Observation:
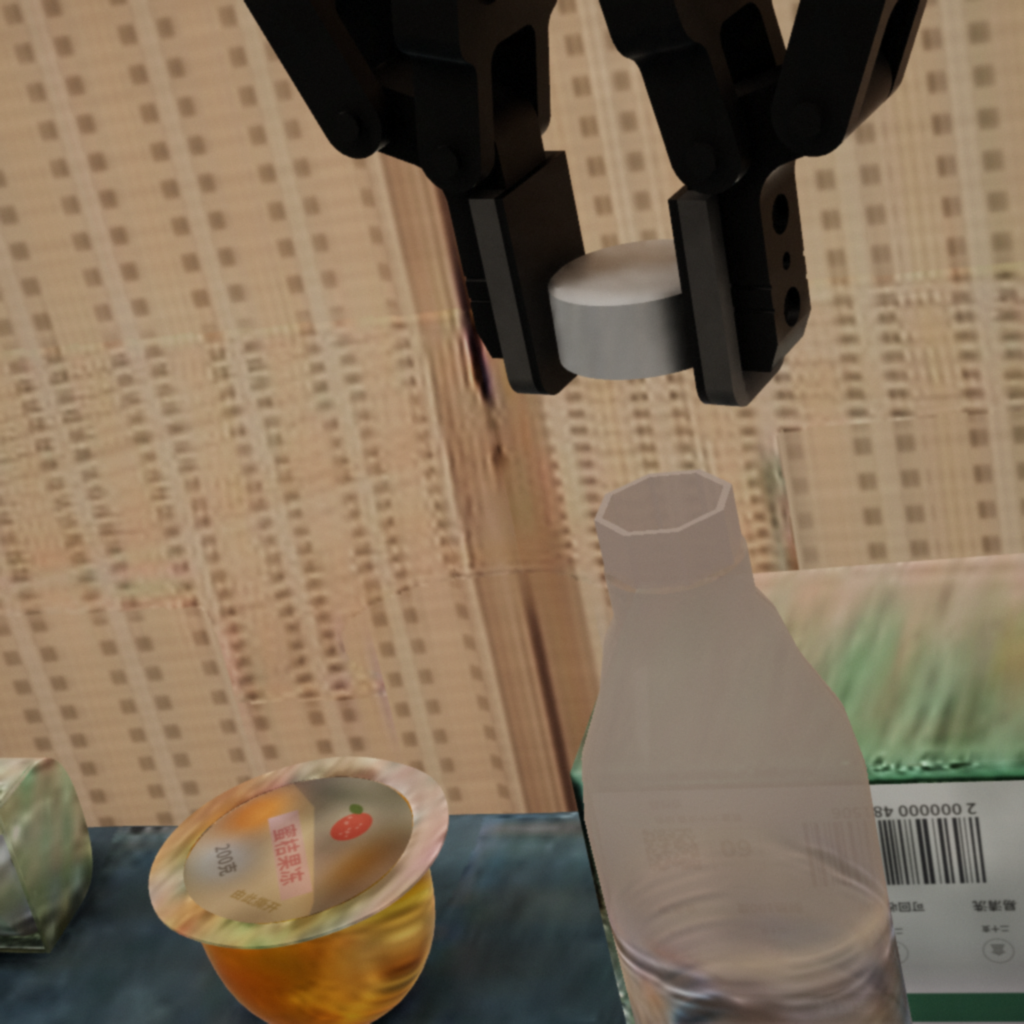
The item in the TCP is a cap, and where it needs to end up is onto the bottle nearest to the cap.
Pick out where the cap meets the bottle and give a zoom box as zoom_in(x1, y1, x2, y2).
zoom_in(360, 230, 830, 700)
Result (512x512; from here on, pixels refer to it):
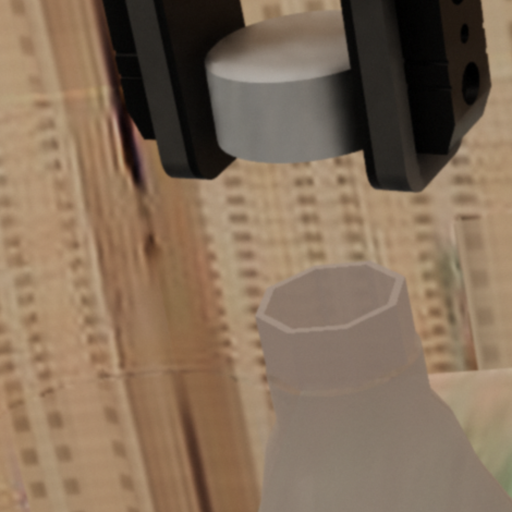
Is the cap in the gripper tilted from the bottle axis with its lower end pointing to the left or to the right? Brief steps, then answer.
Lower end at [313, 125]
10 mm back along its center line: [304, 65]
If it were straight, that would be at [301, 66]
The difference has a component of 3.3 px to the right
At about 6.49 px/mm, that's 3.3 / 6.49 = 0.5 mm
Its rear end leans asin(0.5 / 10) = 3° that way, so its lower end points to the left
Answer: Left
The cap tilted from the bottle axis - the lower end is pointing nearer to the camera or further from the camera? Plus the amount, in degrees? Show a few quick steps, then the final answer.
Lower end at [313, 125]
10 mm back along its center line: [304, 65]
If it were straight, that would be at [301, 66]
The difference has a component of 0.6 px further from the camera
At about 2.29 px/mm, that's 0.6 / 2.29 = 0.3 mm
Its rear end leans asin(0.3 / 10) = 2° that way, so its lower end points nearer to the camera
Answer: 2 deg nearer
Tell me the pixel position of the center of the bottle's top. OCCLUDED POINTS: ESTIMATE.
[330, 296]
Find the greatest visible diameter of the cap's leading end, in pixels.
194
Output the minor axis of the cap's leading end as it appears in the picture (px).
68
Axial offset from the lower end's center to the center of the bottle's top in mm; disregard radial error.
29.8 mm
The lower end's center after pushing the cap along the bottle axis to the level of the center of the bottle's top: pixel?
[347, 293]
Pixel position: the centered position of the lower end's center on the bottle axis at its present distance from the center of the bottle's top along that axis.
[295, 128]
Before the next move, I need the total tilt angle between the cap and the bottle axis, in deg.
3
